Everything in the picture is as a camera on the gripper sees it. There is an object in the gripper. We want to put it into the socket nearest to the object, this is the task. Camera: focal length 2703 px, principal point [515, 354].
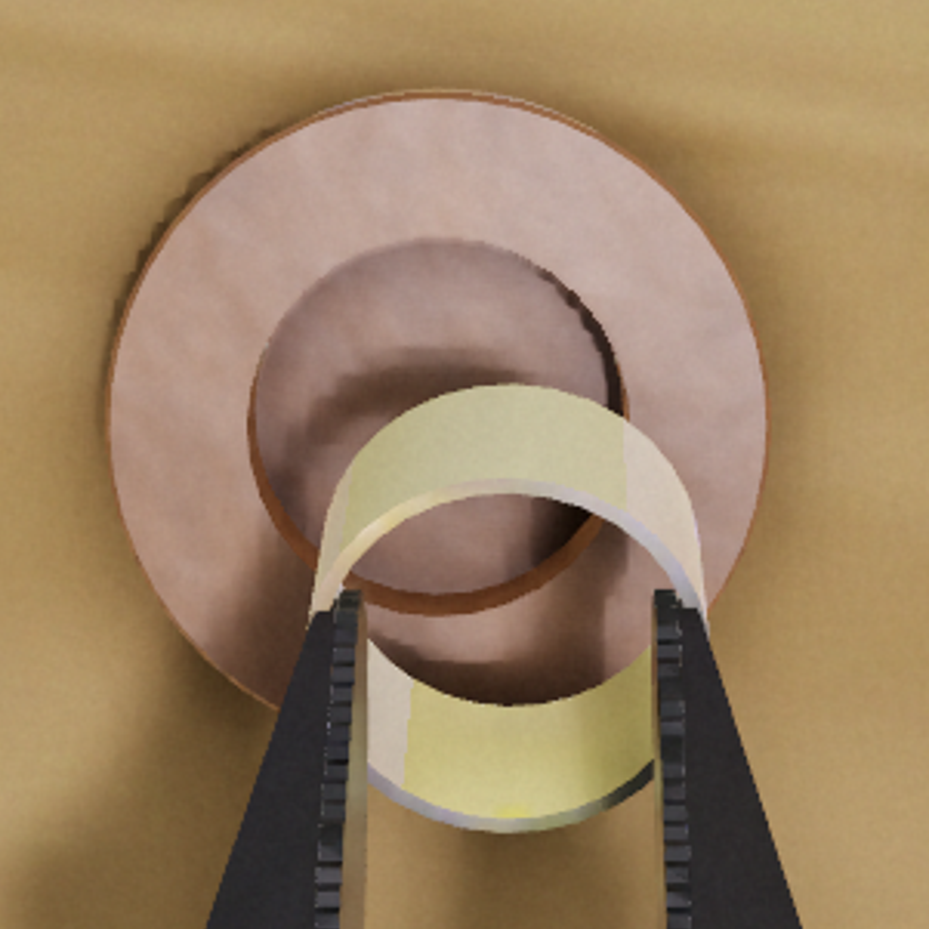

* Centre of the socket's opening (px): [438, 428]
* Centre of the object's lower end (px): [510, 556]
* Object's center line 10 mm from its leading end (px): [507, 651]
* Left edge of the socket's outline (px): [246, 429]
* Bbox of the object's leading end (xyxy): [323, 385, 698, 719]
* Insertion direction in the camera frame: [-0.02, -0.11, 0.99]

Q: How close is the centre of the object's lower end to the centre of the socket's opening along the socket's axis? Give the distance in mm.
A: Unclear from nearly end-on: roughly 14 to 31 mm. A side view would help.
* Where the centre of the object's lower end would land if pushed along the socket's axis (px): [504, 501]
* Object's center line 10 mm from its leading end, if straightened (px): [515, 595]

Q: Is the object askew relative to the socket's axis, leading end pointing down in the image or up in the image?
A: Up

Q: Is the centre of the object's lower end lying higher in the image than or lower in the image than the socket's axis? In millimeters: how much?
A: 4.3 mm lower

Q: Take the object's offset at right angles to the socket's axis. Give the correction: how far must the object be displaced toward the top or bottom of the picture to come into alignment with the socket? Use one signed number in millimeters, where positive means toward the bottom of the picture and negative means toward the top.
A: -4.3 mm
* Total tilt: 17°
